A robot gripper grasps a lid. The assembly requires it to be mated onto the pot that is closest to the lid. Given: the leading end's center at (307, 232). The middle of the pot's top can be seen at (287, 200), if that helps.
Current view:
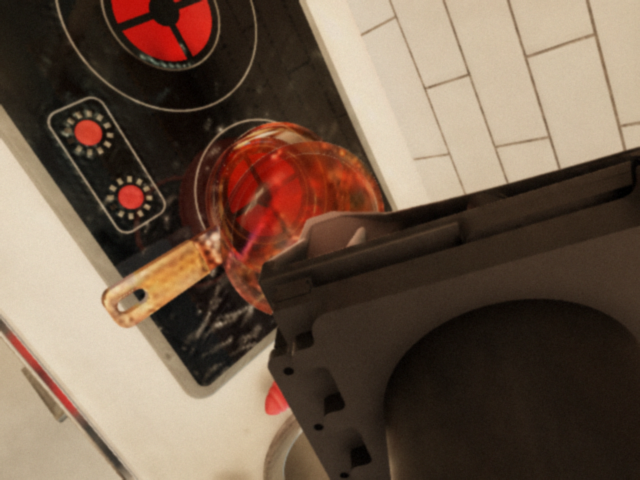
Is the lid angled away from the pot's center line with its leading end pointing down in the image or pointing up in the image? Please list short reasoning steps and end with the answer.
Leading end at (307, 232)
10 mm back along its center line: (317, 237)
If it were straight, that would be at (319, 232)
The difference has a component of 5.1 px down in the image
At about 2.24 px/mm, that's 5.1 / 2.24 = 2.3 mm
Its tail end leans asin(2.3 / 10) = 13° that way, so its leading end points up in the image
So: up

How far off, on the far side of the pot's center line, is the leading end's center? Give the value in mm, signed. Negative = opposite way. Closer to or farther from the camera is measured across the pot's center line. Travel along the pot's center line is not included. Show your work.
Leading end at (307, 232), pot at (287, 200)
Gap along the axis ≈ 48.8 mm
Pushed straight on, it lands at (258, 231)
Its miss has a component of 29.8 px closer to the camera
Scale that way ≈ 1.57 px/mm
Offset = 29.8 / 1.57 = 19.0 mm
So: -19.0

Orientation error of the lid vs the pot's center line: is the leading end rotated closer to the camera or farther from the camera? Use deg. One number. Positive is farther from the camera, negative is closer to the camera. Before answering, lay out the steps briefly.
Leading end at (307, 232)
10 mm back along its center line: (317, 237)
If it were straight, that would be at (319, 232)
The difference has a component of 2.2 px closer to the camera
At about 1.85 px/mm, that's 2.2 / 1.85 = 1.2 mm
Its tail end leans asin(1.2 / 10) = 7° that way, so its leading end points farther from the camera
So: +7
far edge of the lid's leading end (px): (381, 230)
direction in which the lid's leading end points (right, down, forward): [-0.46, -0.26, 0.85]
